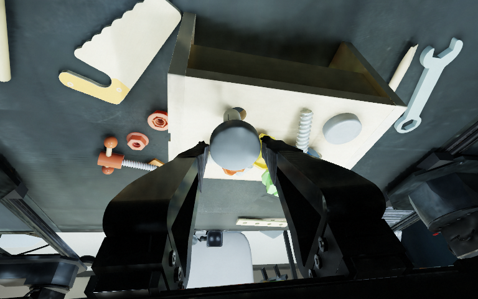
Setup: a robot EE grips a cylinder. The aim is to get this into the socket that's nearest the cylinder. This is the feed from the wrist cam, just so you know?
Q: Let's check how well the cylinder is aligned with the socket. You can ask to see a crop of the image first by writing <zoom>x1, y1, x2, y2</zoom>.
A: <zoom>180, 80, 280, 180</zoom>
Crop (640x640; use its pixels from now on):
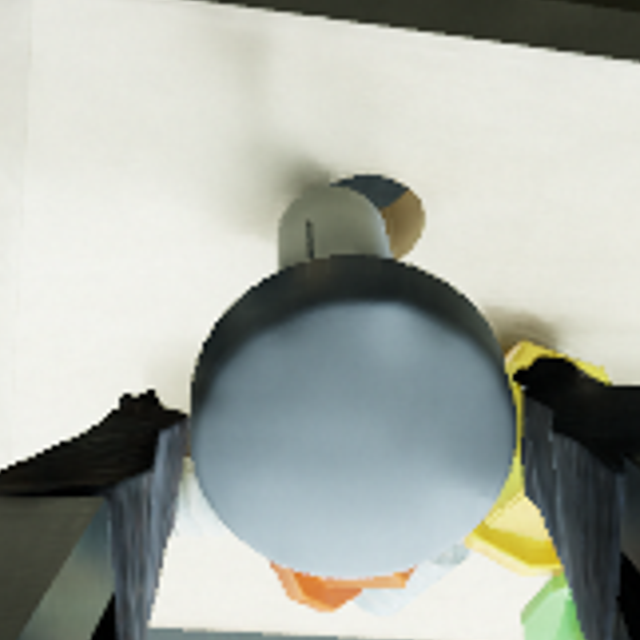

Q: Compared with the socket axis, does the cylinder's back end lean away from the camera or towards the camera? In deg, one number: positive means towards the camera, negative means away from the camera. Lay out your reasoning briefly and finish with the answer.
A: Leading end at [331, 236]
50 mm back along its center line: [352, 423]
If it were straight, that would be at [359, 544]
The difference has a component of 99.9 px towards the camera
At about 6.14 px/mm, that's 99.9 / 6.14 = 16.3 mm
Its back end leans asin(16.3 / 50) = 19° that way, so its leading end points away from the camera
Answer: 19

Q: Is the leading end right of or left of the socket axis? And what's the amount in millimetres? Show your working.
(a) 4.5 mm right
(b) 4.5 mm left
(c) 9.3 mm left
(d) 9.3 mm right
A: Leading end at [331, 236], socket at [364, 223]
Gap along the axis ≈ 4.1 mm
Pushed straight in, it lands at [329, 216]
Its miss has a component of 34.5 px left
Scale that way ≈ 7.61 px/mm
Offset = 34.5 / 7.61 = 4.5 mm
Answer: b

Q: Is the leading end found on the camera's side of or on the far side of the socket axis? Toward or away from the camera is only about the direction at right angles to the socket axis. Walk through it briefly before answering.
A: Leading end at [331, 236], socket at [364, 223]
Gap along the axis ≈ 4.1 mm
Pushed straight in, it lands at [329, 216]
Its miss has a component of 11.1 px towards the camera
Scale that way ≈ 5.86 px/mm
Offset = 11.1 / 5.86 = 1.9 mm
Answer: camera's side
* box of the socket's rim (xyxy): [303, 174, 425, 269]
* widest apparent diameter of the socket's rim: 123 px
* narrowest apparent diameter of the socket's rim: 93 px
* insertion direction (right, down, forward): [-0.08, -0.75, 0.66]
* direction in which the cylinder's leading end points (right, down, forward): [-0.07, -0.50, 0.87]
